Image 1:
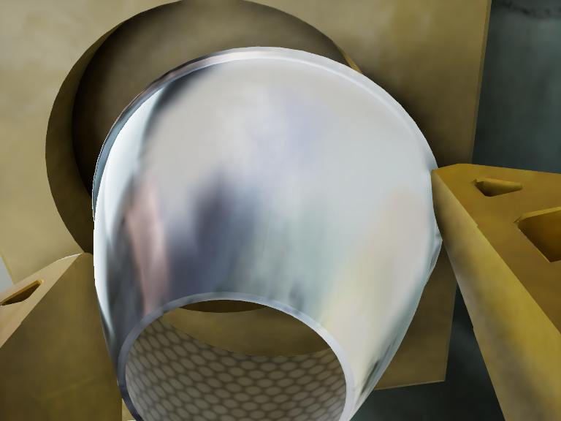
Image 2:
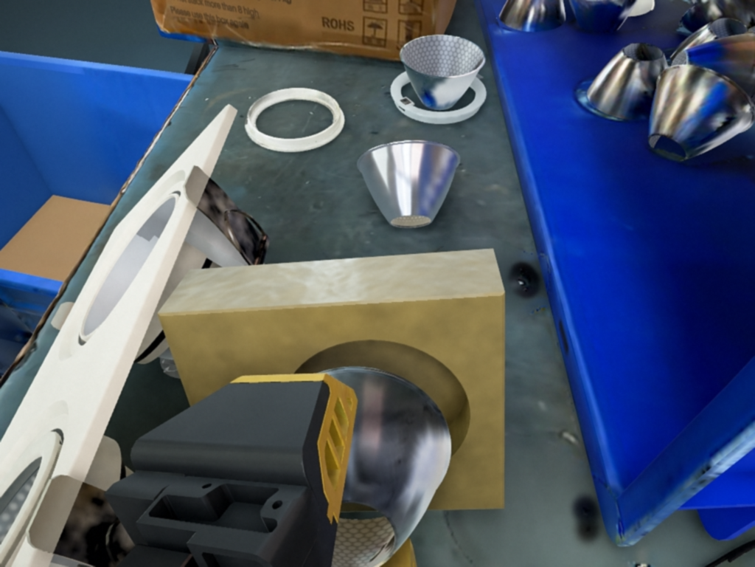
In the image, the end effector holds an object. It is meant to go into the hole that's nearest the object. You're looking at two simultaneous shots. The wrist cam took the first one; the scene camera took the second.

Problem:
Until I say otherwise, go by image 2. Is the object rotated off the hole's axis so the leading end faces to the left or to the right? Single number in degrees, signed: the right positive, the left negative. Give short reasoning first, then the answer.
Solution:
Leading end at (356, 449)
30 mm back along its center line: (352, 503)
If it were straight, that would be at (348, 512)
The difference has a component of 3.1 px to the right
At about 2.83 px/mm, that's 3.1 / 2.83 = 1.1 mm
Its rear end leans asin(1.1 / 30) = 2° that way, so its leading end points to the left
Answer: -2

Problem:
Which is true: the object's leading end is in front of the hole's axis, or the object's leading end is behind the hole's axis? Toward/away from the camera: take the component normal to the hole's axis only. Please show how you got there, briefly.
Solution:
Image 2: leading end at (356, 449), hole at (375, 416)
Image 1: leading end at (265, 229), hole at (223, 182)
Let g be the gap along the axis, d the offset away from image 2's camera, and s the offset to the right in image 2
s ≈ -6.3 mm
In image 2 it looks 13.3 mm out along the axis: 0.68 g + 0.73 d + 0.01 s = 13.3
In image 1 it looks 9.6 mm across the axis (right is positive): 1.0 d + 0.01 s = 9.6
Solving: g = 9.3 mm, d = 9.7 mm
Answer: Behind

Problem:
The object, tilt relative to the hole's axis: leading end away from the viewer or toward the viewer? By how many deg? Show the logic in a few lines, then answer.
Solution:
If it were straight, the object would be seen about 46° from end-on
It's seen about 38° from end-on
Its rear end leans 46 - 38 = 8° toward the viewer, so its leading end points away from the viewer
Answer: Away, 8°

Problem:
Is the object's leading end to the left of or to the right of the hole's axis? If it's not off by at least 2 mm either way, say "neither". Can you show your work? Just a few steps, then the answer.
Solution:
Leading end at (356, 449), hole at (375, 416)
Gap along the axis ≈ 9.3 mm
Pushed straight in, it lands at (358, 432)
Its miss has a component of 15.3 px to the left
Scale that way ≈ 2.43 px/mm
Offset = 15.3 / 2.43 = 6.3 mm
Answer: Left
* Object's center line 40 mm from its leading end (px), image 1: (240, 361)
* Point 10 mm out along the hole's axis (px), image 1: (222, 202)
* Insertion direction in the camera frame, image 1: [-0.09, -0.48, 0.87]
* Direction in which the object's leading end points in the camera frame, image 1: [0.06, -0.43, 0.90]
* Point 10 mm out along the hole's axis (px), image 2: (373, 434)
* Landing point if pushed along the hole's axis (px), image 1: (263, 209)
